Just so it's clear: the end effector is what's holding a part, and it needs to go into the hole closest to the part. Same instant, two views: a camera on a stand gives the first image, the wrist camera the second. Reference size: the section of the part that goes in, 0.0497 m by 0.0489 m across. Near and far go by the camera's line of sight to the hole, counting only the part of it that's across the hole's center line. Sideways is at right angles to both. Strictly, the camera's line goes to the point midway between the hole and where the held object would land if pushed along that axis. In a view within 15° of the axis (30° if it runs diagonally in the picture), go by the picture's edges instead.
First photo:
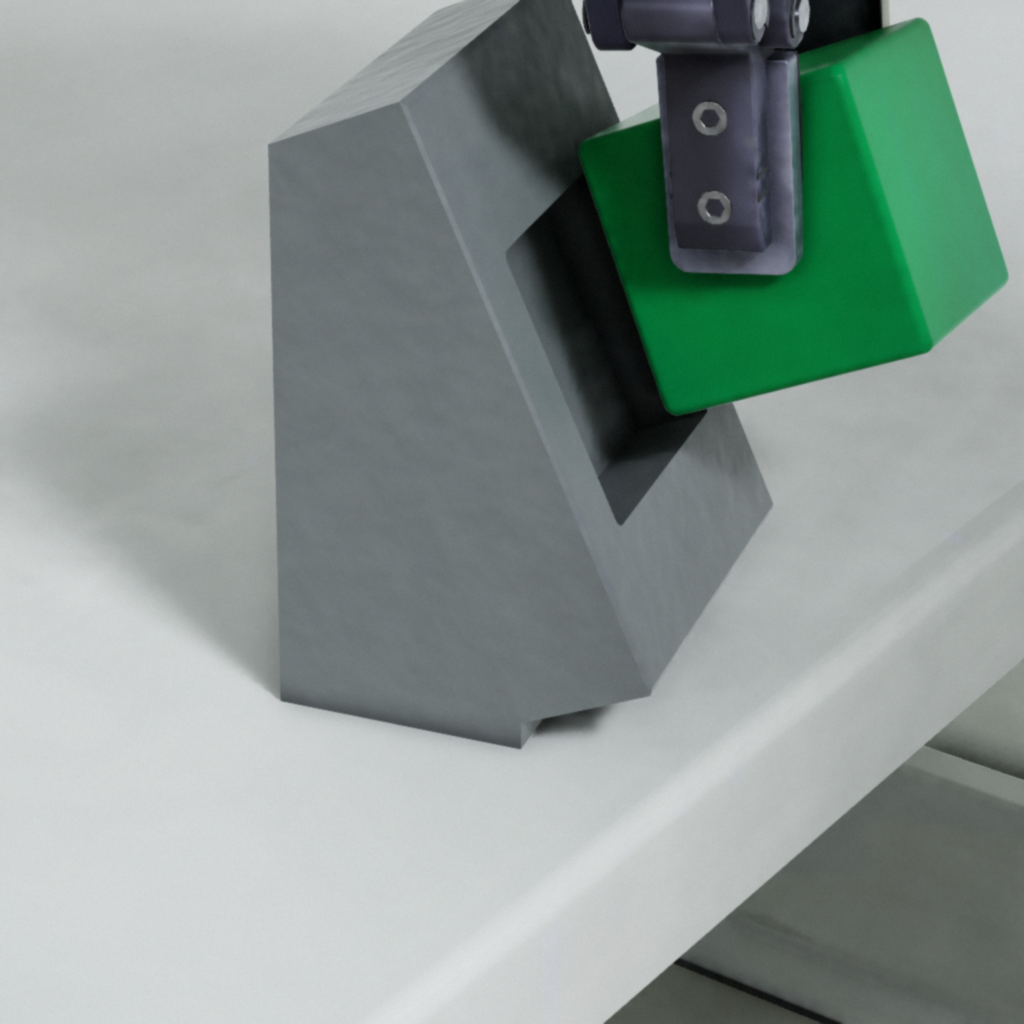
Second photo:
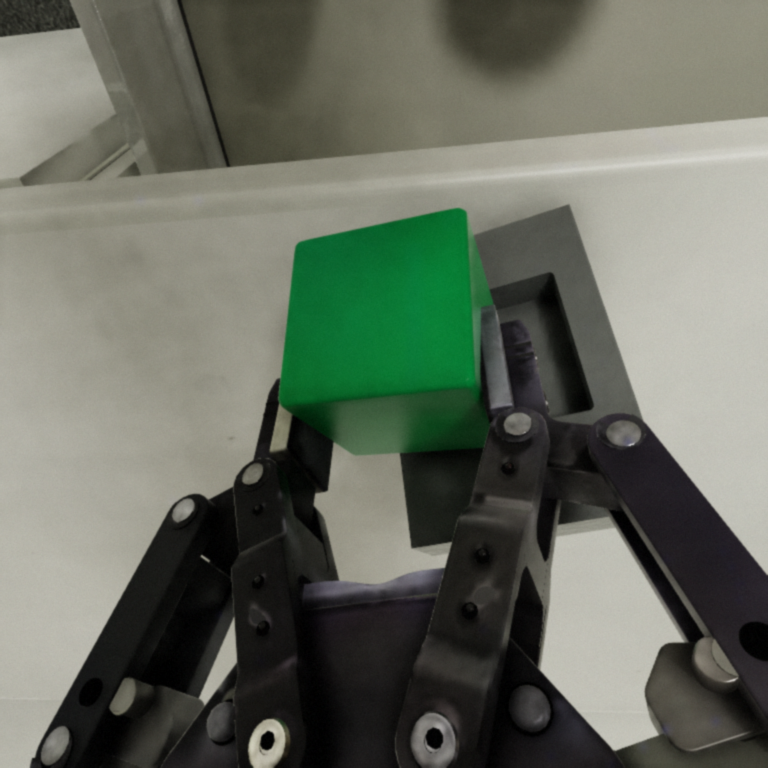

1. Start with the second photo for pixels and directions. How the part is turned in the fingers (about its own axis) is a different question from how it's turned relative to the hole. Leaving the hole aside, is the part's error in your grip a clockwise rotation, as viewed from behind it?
Yes

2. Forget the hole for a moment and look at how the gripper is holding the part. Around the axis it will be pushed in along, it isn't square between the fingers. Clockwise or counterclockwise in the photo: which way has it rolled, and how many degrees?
clockwise, 6 degrees

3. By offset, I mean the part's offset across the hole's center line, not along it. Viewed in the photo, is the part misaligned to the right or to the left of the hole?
Left

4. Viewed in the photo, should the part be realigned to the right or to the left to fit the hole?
Right

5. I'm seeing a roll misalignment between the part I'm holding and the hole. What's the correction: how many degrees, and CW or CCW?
8° CCW
